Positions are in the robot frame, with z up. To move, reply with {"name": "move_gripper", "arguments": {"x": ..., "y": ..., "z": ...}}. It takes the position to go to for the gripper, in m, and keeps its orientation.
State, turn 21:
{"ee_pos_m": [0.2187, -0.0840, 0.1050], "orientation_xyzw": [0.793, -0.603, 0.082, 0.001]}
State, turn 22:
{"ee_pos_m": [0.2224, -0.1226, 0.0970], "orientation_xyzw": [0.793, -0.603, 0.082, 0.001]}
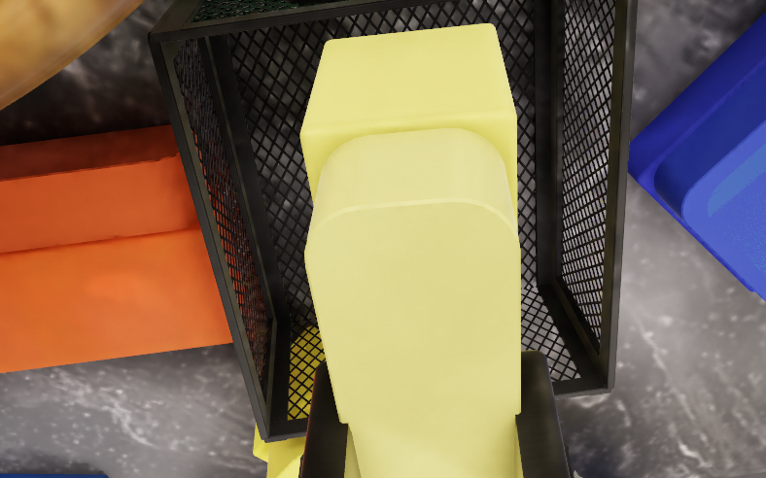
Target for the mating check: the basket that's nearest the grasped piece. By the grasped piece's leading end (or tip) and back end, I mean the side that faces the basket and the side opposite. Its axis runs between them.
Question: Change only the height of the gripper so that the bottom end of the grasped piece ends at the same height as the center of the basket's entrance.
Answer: {"name": "move_gripper", "arguments": {"x": 0.2224, "y": -0.1226, "z": 0.0851}}
